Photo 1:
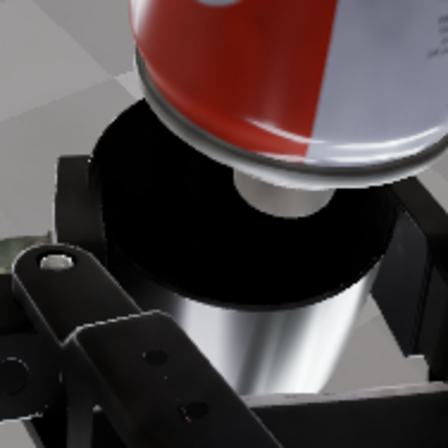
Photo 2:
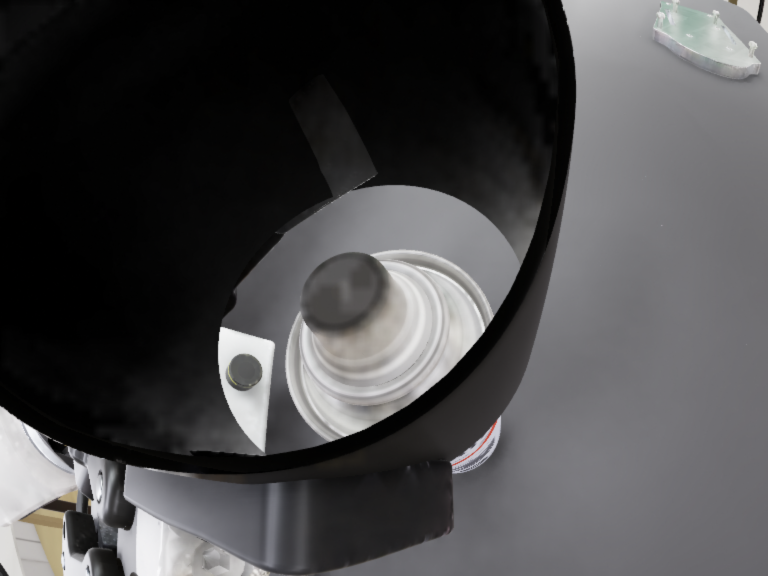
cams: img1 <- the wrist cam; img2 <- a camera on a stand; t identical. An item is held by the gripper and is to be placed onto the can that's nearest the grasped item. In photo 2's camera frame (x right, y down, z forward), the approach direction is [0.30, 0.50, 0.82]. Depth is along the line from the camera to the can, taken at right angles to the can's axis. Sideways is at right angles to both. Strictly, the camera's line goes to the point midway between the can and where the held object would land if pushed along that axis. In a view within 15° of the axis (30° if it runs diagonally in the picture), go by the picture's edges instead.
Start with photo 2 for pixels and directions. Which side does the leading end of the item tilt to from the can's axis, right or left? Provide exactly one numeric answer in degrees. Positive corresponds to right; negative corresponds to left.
-1

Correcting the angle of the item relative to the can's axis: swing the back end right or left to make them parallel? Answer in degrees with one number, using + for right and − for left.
-1

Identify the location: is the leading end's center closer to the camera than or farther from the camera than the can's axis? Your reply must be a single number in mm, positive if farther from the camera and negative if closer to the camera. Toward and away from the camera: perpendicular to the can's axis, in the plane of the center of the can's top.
-6.8

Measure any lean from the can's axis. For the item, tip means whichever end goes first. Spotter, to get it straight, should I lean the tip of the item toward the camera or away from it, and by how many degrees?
Toward the camera, 2°

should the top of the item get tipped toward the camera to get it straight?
no
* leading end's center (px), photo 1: x=244, y=180
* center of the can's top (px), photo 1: x=283, y=183
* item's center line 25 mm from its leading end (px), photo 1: x=226, y=273
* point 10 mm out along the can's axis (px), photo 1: x=275, y=225
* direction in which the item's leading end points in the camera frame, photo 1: [-0.03, -0.72, -0.69]
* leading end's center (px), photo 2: x=354, y=307
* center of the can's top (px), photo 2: x=340, y=289
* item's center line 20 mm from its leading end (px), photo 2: x=293, y=223
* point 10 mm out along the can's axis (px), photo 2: x=314, y=255
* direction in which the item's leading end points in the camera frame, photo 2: [0.26, 0.49, 0.83]
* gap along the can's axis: 3.0 mm
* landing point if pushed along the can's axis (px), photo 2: x=361, y=315
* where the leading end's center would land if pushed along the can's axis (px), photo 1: x=246, y=168

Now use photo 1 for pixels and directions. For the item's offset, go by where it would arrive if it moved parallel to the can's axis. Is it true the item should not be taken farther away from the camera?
Yes

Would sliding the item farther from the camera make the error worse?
Yes
